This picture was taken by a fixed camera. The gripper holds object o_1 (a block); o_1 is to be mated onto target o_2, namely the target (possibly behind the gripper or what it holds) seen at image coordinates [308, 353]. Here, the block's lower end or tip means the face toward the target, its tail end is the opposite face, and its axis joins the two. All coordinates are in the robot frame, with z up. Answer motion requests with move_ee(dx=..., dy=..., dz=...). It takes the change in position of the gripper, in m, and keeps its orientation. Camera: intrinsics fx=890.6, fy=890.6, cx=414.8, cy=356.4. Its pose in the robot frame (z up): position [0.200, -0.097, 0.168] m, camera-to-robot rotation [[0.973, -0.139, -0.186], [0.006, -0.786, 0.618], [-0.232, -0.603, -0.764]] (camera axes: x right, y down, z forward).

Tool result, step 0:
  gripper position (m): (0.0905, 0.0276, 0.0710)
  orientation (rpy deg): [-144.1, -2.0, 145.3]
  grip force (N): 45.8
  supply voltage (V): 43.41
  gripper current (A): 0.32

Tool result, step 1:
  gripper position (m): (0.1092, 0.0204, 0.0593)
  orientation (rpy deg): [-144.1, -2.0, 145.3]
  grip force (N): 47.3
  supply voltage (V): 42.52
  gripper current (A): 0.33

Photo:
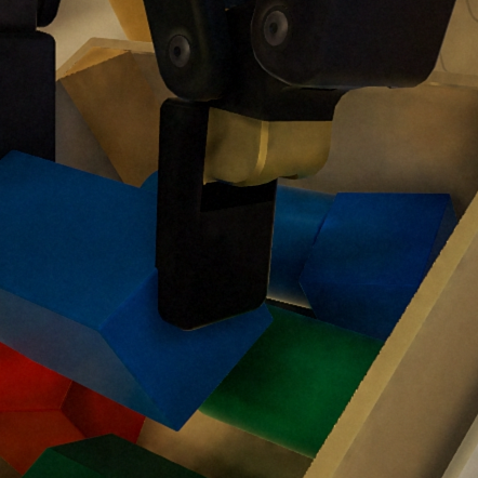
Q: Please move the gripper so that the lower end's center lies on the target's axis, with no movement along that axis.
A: move_ee(dx=0.0344, dy=-0.0014, dz=0.0000)
